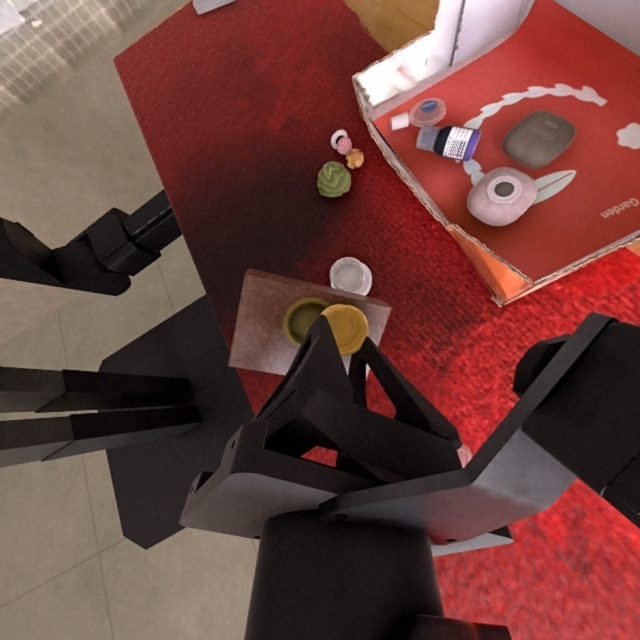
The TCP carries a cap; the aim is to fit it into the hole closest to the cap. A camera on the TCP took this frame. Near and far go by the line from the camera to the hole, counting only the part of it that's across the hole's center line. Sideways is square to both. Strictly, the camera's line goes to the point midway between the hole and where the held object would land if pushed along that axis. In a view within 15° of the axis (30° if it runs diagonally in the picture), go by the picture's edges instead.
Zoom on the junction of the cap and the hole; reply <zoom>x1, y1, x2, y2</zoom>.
<zoom>270, 250, 410, 390</zoom>
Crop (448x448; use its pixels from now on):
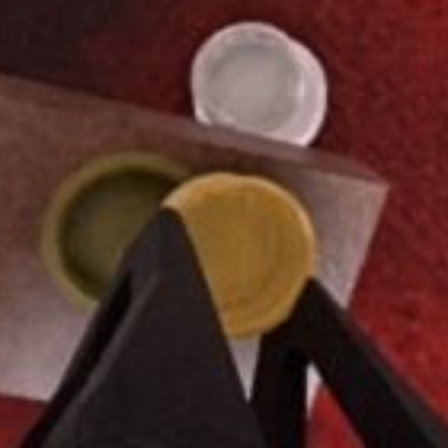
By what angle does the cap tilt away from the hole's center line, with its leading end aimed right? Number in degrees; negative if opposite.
-10
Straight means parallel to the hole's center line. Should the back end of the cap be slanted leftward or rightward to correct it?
It should be slanted leftward.
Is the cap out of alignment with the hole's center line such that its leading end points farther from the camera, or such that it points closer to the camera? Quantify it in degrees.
Farther, 5°
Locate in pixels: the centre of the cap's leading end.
[216, 245]
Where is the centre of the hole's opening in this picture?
[131, 239]
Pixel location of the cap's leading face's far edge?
[242, 308]
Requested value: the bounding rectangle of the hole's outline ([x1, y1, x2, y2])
[55, 166, 204, 307]
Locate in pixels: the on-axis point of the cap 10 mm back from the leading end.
[232, 256]
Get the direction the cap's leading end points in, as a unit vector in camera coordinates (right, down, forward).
[-0.25, -0.19, 0.95]
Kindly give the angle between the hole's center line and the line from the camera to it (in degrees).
21°
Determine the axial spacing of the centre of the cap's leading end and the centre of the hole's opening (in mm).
12.9 mm
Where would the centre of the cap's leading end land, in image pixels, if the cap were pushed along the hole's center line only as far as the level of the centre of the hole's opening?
[205, 224]
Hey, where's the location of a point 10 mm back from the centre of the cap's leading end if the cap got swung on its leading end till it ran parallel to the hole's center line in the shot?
[226, 263]
